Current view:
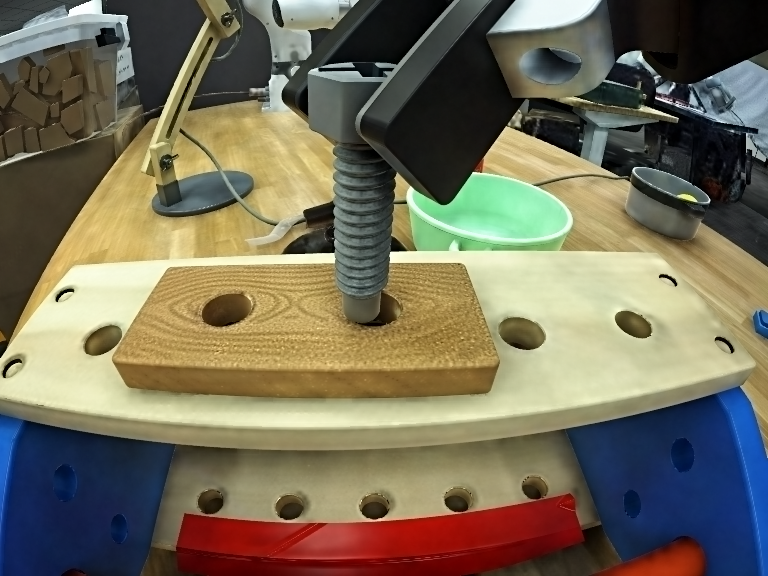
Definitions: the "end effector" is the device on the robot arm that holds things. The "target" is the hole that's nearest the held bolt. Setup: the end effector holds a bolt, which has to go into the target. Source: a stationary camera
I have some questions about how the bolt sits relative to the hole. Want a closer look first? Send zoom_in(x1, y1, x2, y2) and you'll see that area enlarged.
zoom_in(250, 150, 480, 380)
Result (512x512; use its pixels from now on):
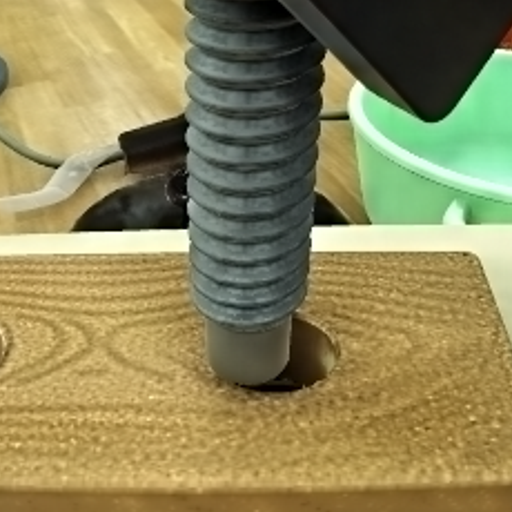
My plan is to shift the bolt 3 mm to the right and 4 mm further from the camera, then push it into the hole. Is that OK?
No. Tilt the bolt's top 4.9° further from the camera, pivoting on its leading end. Then make that move, and guide it straight in.
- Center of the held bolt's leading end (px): [247, 357]
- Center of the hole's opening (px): [275, 348]
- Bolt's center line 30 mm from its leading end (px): [254, 91]
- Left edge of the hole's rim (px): [213, 349]
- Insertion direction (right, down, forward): [-0.02, 0.81, 0.59]
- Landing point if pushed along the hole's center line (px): [247, 373]
